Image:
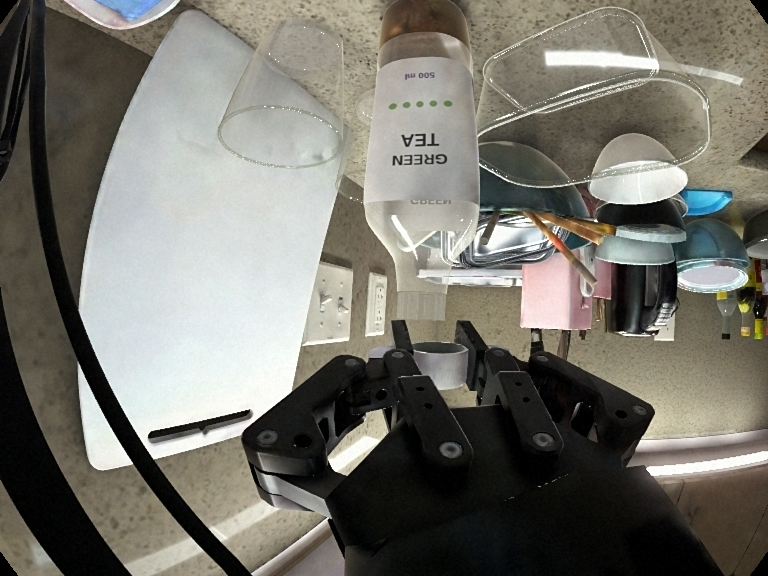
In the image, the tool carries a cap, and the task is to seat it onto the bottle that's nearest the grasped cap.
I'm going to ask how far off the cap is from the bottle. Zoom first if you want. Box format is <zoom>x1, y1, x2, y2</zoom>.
<zoom>360, 280, 500, 420</zoom>
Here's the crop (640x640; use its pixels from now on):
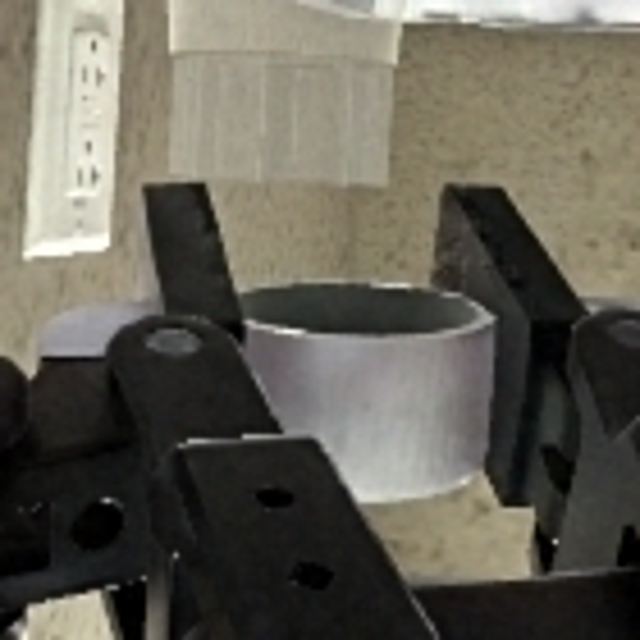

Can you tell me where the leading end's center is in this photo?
(353, 307)

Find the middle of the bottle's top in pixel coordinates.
(276, 179)

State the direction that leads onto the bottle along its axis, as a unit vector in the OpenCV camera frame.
[0.06, -1.00, 0.06]

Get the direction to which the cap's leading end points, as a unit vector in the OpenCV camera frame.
[0.03, -1.00, -0.02]

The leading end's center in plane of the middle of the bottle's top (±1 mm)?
No

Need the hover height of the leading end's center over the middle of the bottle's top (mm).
12.7

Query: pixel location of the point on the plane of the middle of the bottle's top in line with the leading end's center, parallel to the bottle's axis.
(361, 187)

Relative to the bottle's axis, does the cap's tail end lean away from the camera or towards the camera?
Away

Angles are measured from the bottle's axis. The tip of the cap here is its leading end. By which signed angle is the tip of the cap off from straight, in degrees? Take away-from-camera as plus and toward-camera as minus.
-5°

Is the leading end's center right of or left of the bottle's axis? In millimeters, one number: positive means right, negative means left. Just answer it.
9.3

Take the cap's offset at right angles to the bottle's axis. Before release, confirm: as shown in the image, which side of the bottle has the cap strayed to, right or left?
Right

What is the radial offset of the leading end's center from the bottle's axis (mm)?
15.5
